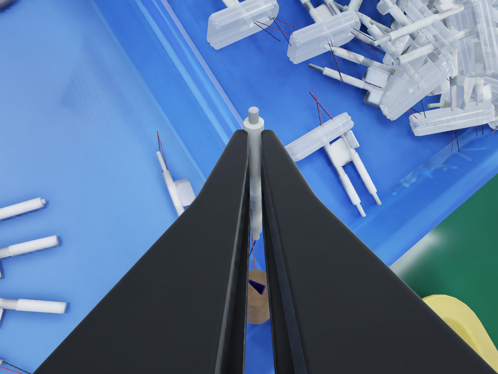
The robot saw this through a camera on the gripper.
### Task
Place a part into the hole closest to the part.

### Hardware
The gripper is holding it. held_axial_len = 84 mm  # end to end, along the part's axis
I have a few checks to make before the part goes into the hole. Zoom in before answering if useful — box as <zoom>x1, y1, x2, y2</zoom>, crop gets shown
<zoom>200, 230, 300, 330</zoom>
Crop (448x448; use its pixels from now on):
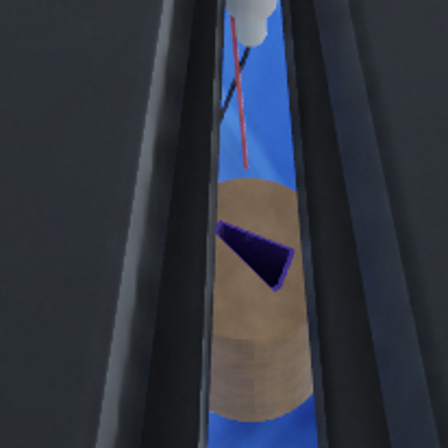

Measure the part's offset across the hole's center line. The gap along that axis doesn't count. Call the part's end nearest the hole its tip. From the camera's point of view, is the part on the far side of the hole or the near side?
The far side

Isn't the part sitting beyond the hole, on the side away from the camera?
Yes

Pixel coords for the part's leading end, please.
(226, 160)

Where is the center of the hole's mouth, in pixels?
(247, 255)

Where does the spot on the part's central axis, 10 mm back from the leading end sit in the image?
(224, 109)

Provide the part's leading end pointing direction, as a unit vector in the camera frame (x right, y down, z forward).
[0.03, 0.64, 0.77]

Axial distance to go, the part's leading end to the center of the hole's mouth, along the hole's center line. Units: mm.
2.8 mm

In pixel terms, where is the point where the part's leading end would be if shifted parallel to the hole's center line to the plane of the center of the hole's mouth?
(227, 174)
